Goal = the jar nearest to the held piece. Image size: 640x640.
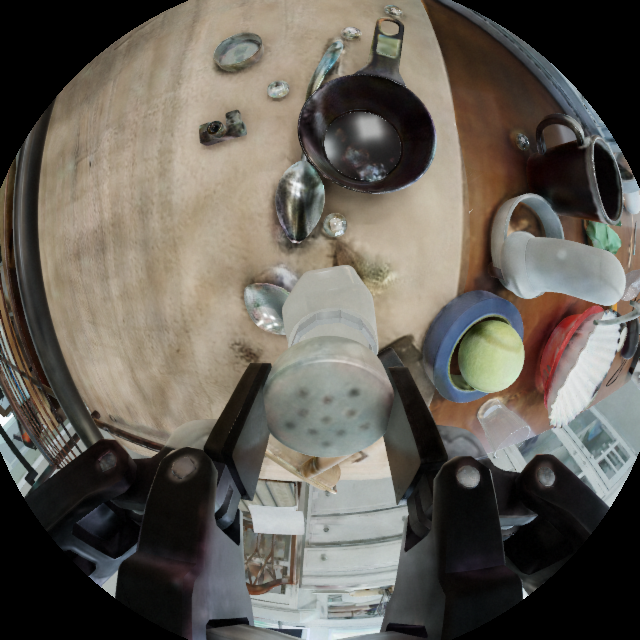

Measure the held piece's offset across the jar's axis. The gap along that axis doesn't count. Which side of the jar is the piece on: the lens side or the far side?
the far side
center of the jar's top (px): (333, 359)
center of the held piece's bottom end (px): (327, 387)
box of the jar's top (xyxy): [289, 318, 377, 394]
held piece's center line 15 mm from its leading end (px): (327, 416)
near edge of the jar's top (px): (332, 317)
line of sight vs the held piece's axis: 34 degrees
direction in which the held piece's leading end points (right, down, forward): [0.03, -0.31, 0.95]
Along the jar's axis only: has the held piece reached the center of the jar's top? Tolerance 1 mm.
no
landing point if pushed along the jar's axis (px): (327, 365)
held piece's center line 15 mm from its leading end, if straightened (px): (327, 418)
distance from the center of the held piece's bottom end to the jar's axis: 3.6 mm
